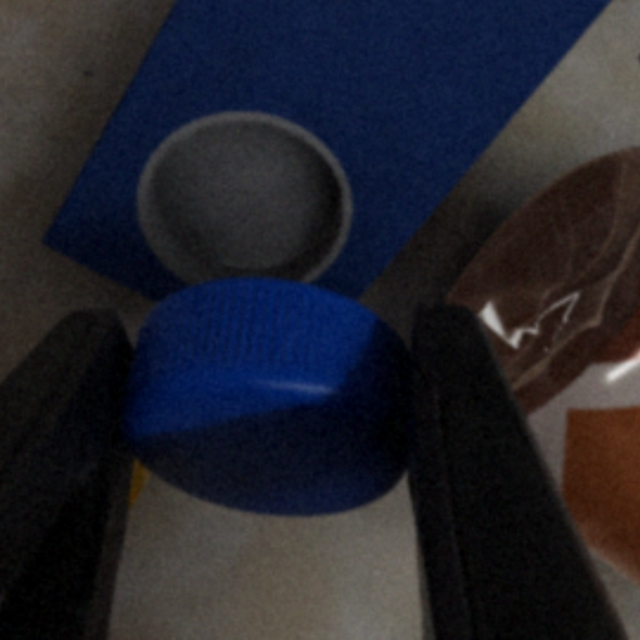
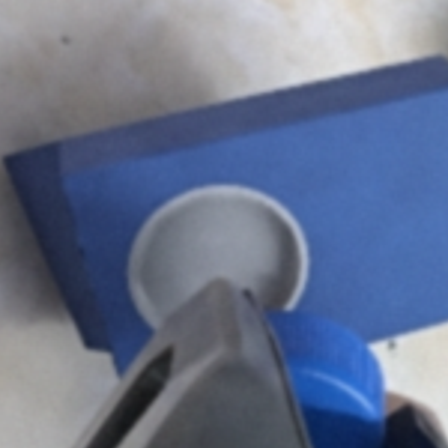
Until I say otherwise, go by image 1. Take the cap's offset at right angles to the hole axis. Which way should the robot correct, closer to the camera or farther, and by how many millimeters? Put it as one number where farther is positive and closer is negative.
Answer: +2 mm
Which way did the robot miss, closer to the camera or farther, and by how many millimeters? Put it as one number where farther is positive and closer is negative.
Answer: -2 mm
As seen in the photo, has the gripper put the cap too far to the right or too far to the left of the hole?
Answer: It has put it too far to the right.
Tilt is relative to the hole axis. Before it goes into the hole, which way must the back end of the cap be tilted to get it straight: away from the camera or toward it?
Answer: The back end must be tilted 17° toward the camera.
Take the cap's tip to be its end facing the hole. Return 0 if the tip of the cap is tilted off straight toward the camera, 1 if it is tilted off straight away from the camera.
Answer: 0
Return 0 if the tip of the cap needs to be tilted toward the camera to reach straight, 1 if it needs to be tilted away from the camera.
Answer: 1
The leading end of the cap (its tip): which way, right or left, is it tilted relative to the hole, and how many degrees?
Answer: Right, 3°
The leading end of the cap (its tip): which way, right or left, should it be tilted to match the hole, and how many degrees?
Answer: Left, 3°
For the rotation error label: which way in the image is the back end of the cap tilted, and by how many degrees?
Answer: Left, 3°
